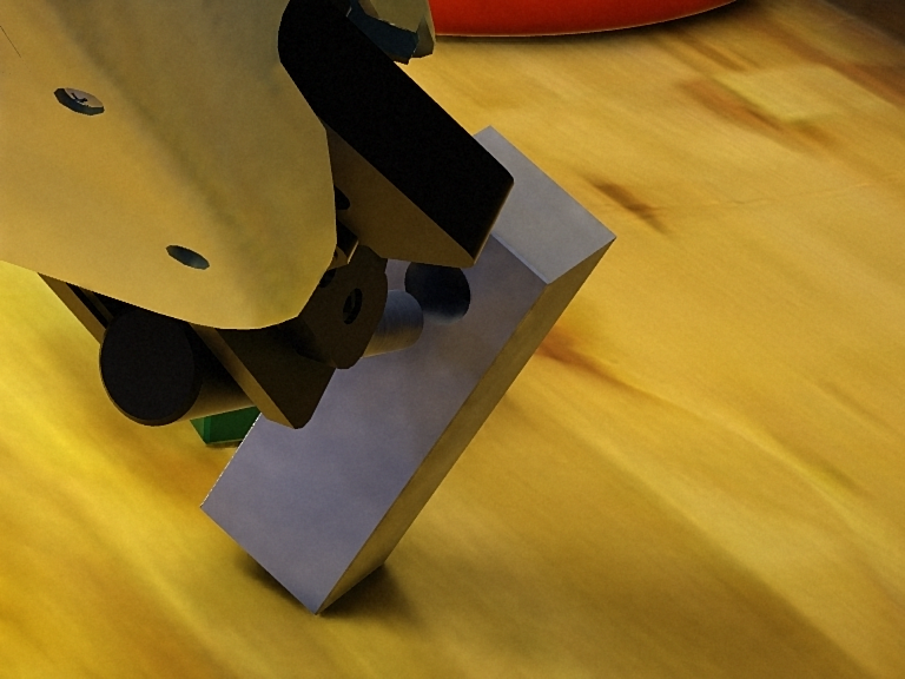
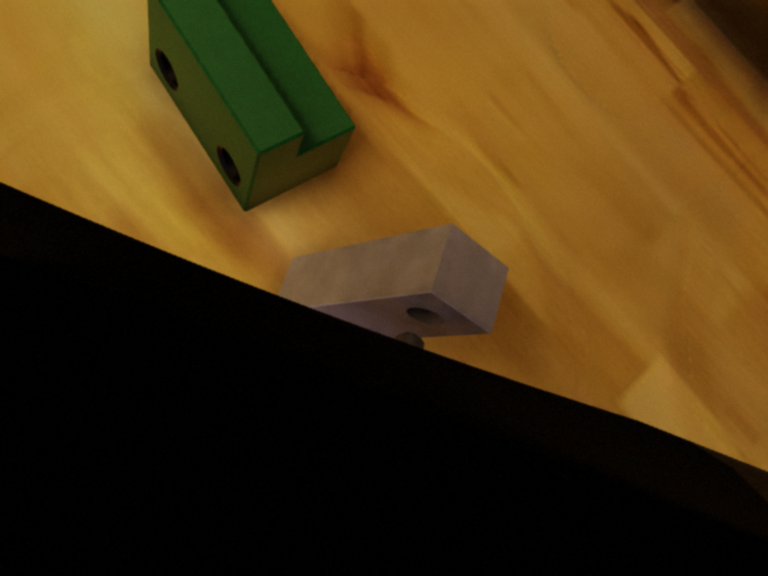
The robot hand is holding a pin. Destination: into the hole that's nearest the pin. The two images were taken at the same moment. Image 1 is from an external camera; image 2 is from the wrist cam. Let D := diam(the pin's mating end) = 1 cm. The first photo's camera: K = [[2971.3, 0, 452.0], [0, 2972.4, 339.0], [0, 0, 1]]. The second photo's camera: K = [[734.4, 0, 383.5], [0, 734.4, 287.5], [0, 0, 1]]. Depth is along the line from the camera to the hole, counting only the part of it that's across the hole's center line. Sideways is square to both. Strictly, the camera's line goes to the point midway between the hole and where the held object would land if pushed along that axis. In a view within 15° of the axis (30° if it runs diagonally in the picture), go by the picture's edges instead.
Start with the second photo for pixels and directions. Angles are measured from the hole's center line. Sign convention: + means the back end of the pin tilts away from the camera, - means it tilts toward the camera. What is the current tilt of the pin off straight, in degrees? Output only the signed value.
-15.2
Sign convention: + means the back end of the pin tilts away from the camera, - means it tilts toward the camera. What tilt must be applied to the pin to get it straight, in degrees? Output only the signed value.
+15.2
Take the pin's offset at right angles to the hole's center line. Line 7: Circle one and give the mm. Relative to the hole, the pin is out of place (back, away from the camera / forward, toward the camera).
Back, away from the camera, 3 mm
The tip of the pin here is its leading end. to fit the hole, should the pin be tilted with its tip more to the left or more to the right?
right
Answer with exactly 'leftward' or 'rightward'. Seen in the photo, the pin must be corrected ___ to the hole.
rightward
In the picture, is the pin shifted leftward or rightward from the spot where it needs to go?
It's shifted leftward.
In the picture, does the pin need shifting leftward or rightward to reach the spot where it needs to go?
It needs shifting rightward.
